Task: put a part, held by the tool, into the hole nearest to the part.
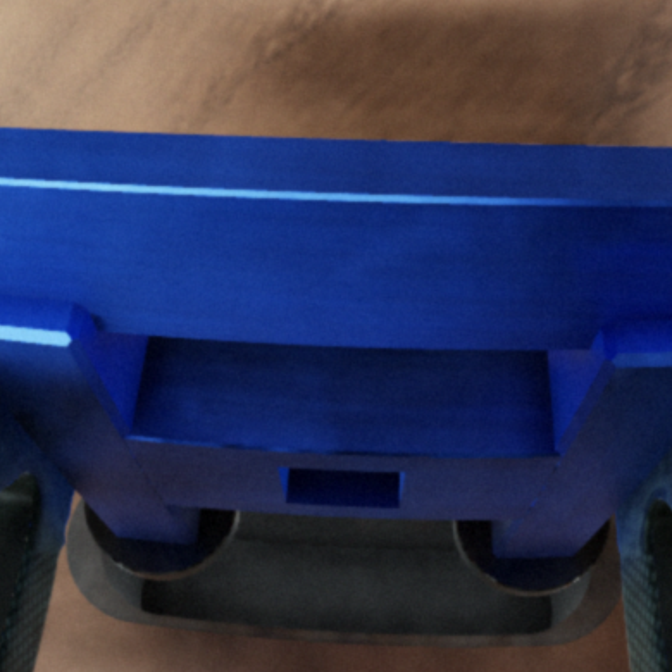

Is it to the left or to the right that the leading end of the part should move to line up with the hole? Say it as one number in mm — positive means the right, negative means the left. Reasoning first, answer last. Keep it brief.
Leading end at x=345, y=521, hole at x=344, y=556
Gap along the axis ≈ 13.7 mm
Pushed straight in, it lands at x=346, y=552
Its miss has a component of 1.8 px to the right
Scale that way ≈ 6.51 px/mm
Offset = 1.8 / 6.51 = 0.3 mm
So: -0.3
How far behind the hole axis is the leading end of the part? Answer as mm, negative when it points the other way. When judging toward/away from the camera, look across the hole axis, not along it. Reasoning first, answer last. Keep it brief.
Leading end at x=345, y=521, hole at x=344, y=556
Gap along the axis ≈ 13.7 mm
Pushed straight in, it lands at x=346, y=552
Its miss has a component of 3.4 px away from the viewer
Scale that way ≈ 5.89 px/mm
Offset = 3.4 / 5.89 = 0.6 mm
So: 0.6
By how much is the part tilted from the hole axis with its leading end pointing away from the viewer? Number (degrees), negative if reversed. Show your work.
If it were straight, the part would be seen about 21° from end-on
It's seen about 16° from end-on
Its tail end leans 21 - 16 = 5° toward the viewer, so its leading end points away from the viewer
So: 5
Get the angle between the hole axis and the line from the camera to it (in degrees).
19
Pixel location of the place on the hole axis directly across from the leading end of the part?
x=344, y=525
